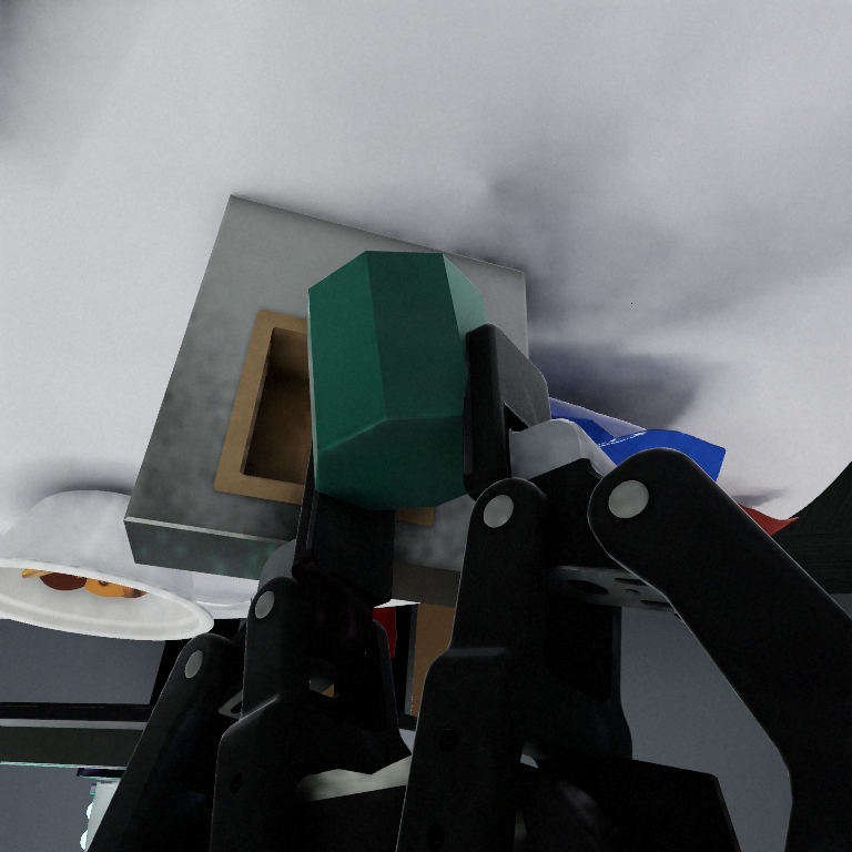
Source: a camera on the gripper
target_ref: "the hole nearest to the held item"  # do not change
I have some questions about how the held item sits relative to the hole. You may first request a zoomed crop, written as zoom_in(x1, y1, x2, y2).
zoom_in(120, 270, 570, 720)
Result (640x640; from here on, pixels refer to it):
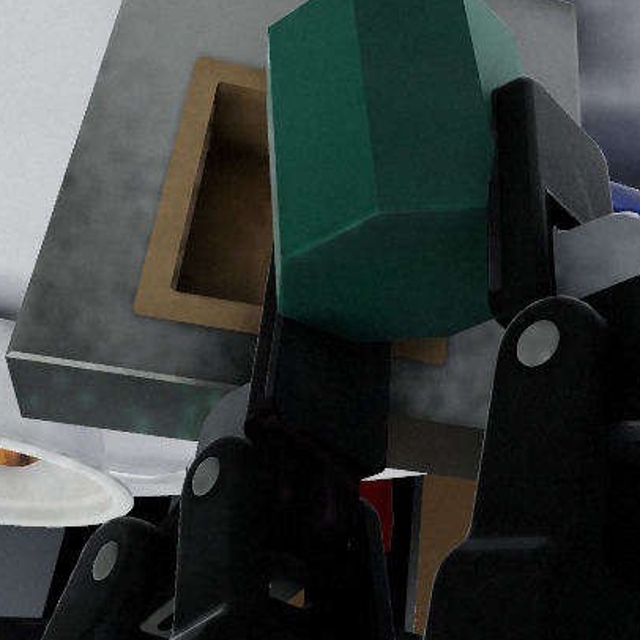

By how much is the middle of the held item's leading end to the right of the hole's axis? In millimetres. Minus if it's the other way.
13.2

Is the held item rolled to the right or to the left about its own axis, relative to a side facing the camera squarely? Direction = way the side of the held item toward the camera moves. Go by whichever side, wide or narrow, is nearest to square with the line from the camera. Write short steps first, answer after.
Across its leading end, its midline runs from (329, 232) to (441, 228)
Square to the camera, that would run from (330, 217) to (441, 243)
So it's rolled about 18° to the right
Answer: Right

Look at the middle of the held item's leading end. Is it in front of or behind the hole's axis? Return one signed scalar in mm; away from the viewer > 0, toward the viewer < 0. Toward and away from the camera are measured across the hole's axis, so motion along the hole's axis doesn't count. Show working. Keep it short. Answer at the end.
Leading end at (386, 230), hole at (314, 201)
Gap along the axis ≈ 16.6 mm
Pushed straight in, it lands at (363, 277)
Its miss has a component of 51.9 px toward the viewer
Scale that way ≈ 4.75 px/mm
Offset = 51.9 / 4.75 = 10.9 mm
Answer: -10.9

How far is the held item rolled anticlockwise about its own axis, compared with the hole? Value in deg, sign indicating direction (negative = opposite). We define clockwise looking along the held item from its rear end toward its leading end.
11

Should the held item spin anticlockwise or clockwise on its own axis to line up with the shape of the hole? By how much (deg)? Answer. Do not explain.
Clockwise, 11°

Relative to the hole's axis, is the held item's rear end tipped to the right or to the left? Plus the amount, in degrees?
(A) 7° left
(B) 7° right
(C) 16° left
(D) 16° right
A

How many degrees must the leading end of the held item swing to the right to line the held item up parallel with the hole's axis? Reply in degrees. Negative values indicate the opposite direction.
-7
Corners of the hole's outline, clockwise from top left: (218, 80), (433, 129), (420, 333), (169, 290)
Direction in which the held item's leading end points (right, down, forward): [-0.17, 0.53, 0.83]
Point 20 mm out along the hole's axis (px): (335, 138)
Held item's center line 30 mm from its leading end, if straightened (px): (439, 120)
